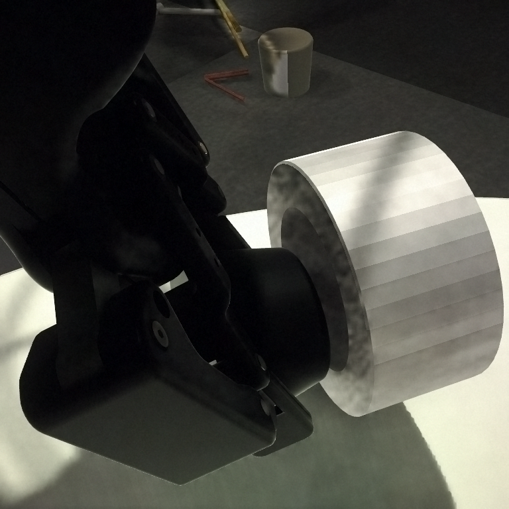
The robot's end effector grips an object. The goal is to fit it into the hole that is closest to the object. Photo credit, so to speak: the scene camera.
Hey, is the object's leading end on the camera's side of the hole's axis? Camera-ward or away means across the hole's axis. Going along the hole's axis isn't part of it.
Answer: no
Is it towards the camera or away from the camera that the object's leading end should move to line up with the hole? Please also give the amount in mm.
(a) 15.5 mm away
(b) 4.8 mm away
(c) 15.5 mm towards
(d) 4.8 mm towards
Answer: d
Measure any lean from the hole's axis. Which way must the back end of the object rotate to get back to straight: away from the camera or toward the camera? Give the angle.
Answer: Away from the camera, 3°
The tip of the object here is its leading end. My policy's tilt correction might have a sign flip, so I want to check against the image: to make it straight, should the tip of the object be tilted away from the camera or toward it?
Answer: The tip should be tilted toward the camera.
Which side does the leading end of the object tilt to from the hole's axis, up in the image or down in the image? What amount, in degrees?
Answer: 0°
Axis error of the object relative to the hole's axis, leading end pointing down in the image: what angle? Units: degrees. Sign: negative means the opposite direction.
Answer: 0
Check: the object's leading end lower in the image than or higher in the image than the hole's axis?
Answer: lower
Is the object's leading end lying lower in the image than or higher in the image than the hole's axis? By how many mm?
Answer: 6.6 mm lower
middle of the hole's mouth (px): (311, 289)
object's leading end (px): (301, 313)
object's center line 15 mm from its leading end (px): (260, 325)
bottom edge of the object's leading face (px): (321, 379)
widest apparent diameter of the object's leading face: 139 px
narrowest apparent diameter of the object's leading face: 42 px
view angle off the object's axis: 72°
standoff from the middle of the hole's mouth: 4.7 mm
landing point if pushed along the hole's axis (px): (313, 309)
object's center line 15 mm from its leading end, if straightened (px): (260, 325)
